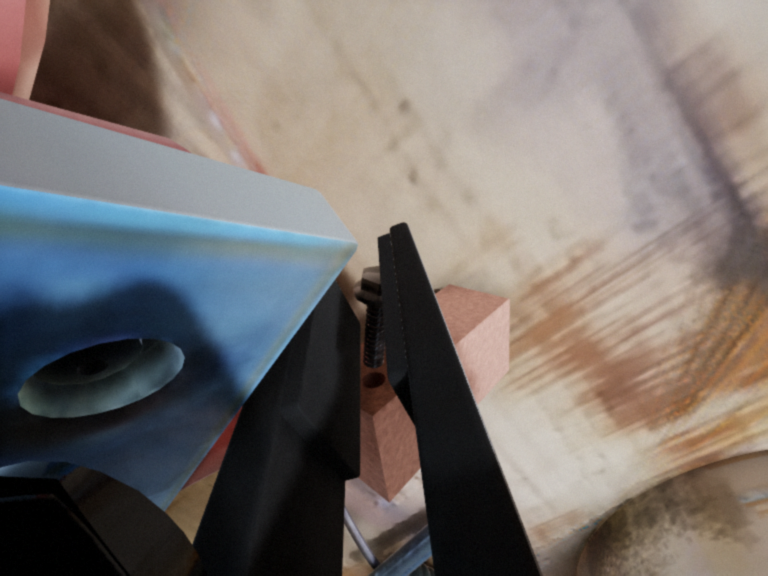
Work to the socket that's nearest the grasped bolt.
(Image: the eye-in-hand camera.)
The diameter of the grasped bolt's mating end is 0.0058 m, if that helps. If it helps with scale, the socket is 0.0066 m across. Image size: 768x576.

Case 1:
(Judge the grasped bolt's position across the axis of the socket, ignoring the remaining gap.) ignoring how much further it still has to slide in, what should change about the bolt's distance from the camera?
make it closer
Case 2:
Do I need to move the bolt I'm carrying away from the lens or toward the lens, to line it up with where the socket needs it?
I need to move it toward the lens.
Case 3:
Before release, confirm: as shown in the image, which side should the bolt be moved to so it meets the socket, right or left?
Left
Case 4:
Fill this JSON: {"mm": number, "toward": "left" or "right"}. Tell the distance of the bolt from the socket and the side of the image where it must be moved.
{"mm": 0.7, "toward": "left"}
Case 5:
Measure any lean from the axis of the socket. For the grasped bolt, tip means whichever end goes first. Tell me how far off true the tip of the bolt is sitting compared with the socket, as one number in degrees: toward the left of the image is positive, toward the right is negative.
11°
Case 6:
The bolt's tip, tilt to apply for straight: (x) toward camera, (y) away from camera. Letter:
x
